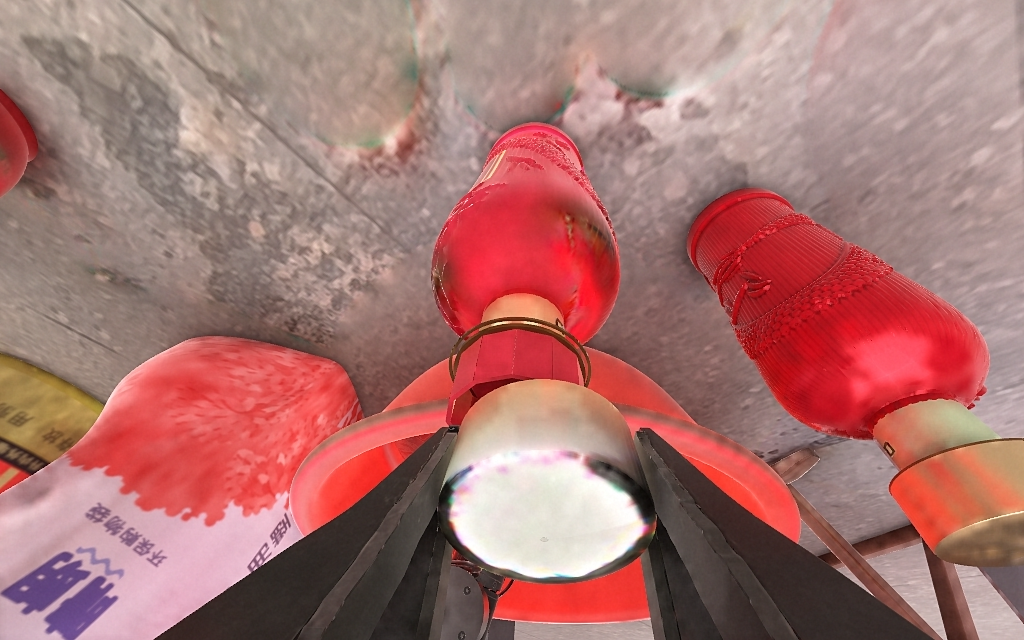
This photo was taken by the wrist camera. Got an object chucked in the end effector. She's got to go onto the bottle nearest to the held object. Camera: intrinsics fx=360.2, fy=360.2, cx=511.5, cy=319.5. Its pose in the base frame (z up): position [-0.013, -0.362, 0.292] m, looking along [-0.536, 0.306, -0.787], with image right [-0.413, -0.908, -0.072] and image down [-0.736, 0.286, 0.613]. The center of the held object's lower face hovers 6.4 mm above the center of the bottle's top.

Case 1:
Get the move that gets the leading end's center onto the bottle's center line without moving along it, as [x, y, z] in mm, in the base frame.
[3.1, 7.2, 0.0]
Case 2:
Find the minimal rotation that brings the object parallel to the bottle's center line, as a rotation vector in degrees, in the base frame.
[-4, -9, 0]
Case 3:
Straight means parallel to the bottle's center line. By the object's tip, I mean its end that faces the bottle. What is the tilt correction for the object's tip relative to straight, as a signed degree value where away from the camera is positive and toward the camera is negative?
-10°
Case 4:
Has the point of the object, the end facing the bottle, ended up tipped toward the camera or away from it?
Away from it
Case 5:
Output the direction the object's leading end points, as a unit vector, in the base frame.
[-0.15, 0.06, -0.99]
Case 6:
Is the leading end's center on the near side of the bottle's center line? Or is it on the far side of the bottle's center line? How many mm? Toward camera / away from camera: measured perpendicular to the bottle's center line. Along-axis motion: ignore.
0.1 mm to the near side
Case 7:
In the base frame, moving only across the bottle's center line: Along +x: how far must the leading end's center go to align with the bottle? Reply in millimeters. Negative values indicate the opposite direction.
3.1
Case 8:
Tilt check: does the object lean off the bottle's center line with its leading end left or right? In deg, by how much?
0 deg
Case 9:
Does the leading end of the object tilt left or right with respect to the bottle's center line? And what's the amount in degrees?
0 deg
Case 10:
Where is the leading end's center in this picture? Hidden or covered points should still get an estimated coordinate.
[543, 445]
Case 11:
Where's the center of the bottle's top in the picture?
[515, 424]
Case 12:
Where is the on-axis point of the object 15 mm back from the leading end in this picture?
[543, 496]
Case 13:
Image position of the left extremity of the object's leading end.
[459, 440]
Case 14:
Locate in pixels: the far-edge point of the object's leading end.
[539, 500]
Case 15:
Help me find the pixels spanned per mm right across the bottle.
3.5
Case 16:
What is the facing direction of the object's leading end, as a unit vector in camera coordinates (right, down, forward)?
[0.08, -0.47, 0.88]
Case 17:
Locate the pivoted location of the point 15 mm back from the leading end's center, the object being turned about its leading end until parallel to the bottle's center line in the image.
[543, 502]
